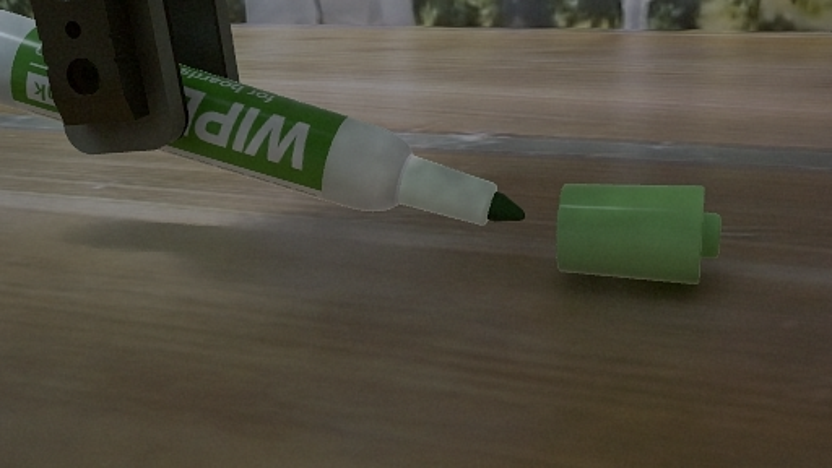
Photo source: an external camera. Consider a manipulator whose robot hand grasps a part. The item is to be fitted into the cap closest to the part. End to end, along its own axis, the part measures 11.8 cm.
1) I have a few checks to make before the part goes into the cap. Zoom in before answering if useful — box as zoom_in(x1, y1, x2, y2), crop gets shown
zoom_in(360, 100, 590, 330)
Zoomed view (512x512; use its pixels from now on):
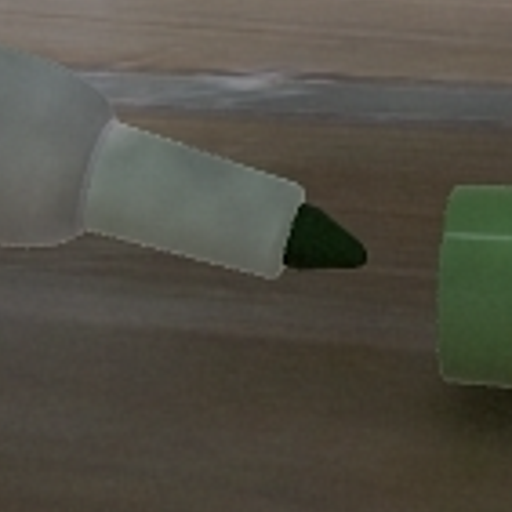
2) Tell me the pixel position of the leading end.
(368, 258)
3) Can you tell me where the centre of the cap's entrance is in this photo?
(450, 283)
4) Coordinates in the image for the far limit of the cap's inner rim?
(460, 283)
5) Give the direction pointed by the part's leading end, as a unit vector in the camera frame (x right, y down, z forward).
[0.94, 0.29, -0.17]
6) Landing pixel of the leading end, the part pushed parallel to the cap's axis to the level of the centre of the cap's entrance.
(450, 263)
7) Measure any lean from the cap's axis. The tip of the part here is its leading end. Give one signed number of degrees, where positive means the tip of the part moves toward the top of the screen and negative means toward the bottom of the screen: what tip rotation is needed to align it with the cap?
13.8
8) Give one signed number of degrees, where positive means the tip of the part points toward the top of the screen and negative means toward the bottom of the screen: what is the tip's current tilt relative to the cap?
-13.8
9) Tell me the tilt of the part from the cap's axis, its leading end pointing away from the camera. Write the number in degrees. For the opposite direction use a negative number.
4.2
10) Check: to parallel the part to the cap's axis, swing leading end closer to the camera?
Yes
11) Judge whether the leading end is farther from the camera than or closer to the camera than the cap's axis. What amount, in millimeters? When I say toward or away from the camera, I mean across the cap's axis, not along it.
Can't tell exactly from this view: somewhere between 5 mm closer and 6 mm farther. I'd look again from closer, or from another side.
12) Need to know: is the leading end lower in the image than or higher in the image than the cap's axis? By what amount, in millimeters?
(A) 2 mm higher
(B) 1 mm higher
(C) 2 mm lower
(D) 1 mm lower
A
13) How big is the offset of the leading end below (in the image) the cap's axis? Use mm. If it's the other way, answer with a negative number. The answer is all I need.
-2
